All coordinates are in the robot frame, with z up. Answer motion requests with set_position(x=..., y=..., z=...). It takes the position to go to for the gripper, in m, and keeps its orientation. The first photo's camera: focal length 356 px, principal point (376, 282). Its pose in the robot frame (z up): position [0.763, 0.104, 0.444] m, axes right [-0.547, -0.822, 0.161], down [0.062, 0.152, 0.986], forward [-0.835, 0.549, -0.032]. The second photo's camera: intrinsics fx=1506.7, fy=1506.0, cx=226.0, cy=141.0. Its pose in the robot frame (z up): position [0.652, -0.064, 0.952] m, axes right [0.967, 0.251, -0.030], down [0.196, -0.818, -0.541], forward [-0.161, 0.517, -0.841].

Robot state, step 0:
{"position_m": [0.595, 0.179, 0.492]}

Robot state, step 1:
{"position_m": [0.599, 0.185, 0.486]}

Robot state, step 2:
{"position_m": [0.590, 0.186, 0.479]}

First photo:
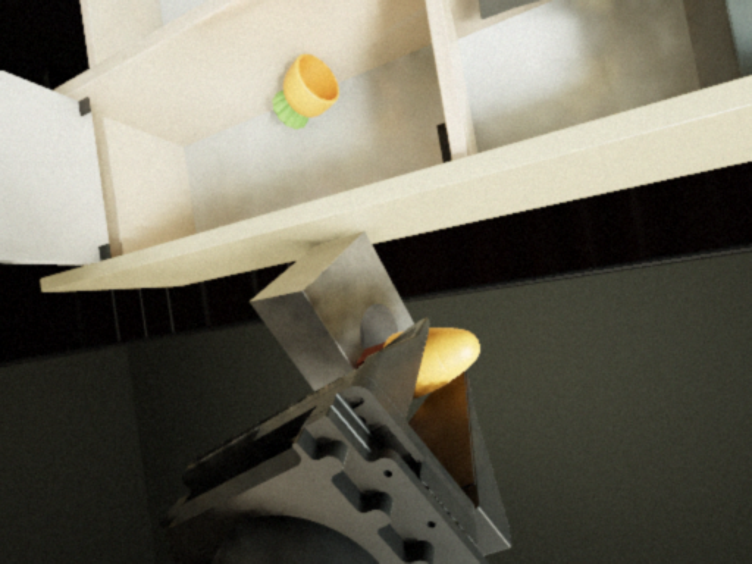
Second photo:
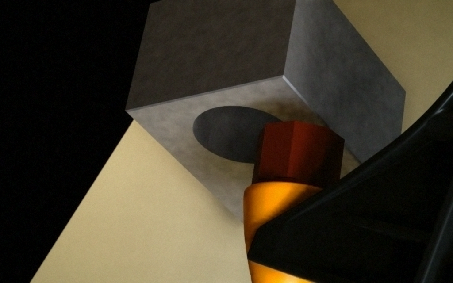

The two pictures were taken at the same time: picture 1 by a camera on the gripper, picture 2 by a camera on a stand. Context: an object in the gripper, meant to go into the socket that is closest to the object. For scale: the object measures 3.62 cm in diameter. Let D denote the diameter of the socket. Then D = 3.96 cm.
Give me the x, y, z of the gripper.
[0.590, 0.186, 0.479]

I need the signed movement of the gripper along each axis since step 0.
[-0.005, 0.007, -0.013]
